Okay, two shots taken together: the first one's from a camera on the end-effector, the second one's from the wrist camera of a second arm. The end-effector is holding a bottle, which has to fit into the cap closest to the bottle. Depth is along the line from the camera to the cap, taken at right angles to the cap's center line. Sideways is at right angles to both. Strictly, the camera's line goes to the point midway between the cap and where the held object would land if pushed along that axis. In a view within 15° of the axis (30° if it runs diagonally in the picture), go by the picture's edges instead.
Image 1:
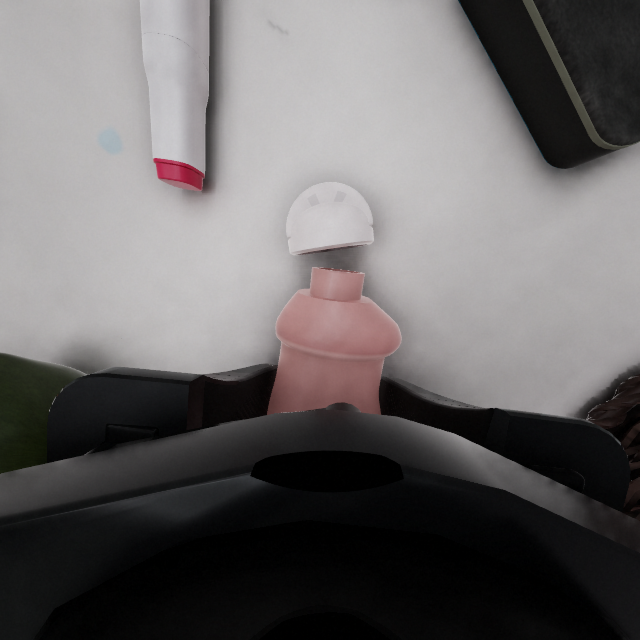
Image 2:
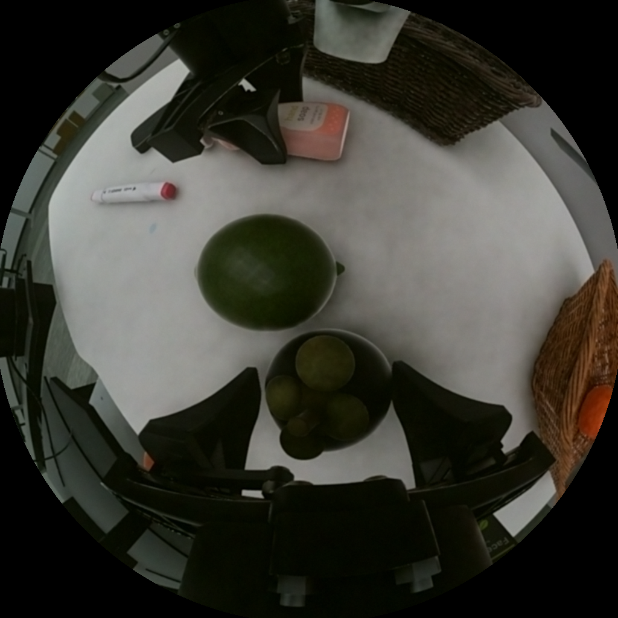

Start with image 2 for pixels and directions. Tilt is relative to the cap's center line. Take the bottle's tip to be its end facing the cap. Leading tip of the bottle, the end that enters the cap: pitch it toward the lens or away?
Toward the lens

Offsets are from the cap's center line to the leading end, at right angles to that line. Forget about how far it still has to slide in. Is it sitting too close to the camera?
No

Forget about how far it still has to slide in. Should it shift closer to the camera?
Yes

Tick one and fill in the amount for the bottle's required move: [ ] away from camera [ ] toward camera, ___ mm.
Toward camera, 2 mm

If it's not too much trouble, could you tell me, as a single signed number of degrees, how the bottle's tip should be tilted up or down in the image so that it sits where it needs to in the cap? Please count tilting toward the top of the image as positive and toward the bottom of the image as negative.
-8.4°

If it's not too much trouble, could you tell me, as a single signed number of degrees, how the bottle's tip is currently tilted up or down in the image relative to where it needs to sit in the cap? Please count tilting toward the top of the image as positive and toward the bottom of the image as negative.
+8.4°

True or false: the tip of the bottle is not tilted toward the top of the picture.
False
